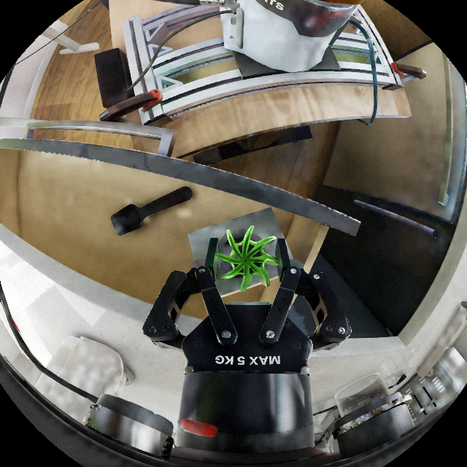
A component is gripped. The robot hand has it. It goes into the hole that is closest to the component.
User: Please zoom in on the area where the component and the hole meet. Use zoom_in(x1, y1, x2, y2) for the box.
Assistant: zoom_in(180, 190, 300, 310)
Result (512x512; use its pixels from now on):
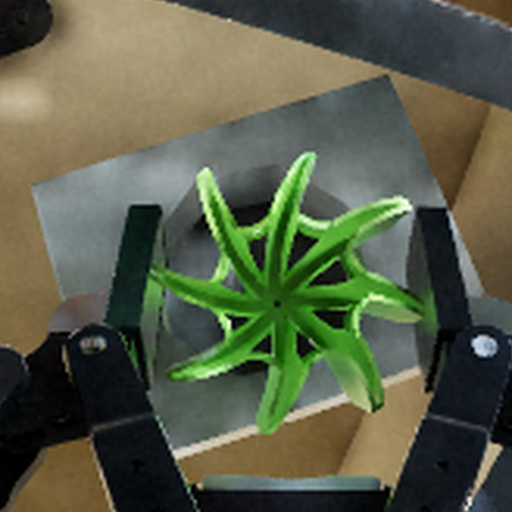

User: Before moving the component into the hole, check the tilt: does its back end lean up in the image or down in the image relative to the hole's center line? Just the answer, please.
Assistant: down

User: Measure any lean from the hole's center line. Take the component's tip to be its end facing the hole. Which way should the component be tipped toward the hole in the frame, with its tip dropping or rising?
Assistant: dropping

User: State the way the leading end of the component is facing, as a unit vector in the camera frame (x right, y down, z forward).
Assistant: [0.01, 0.20, 0.98]

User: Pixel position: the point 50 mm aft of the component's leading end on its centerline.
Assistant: (291,290)

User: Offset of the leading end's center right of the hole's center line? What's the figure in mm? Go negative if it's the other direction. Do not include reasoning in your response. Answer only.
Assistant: +4.8

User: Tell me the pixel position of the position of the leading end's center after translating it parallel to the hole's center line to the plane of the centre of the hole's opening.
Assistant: (277,307)

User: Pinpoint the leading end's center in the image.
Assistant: (277,304)

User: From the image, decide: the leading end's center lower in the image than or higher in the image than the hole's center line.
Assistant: lower

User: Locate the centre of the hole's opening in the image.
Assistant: (258,266)
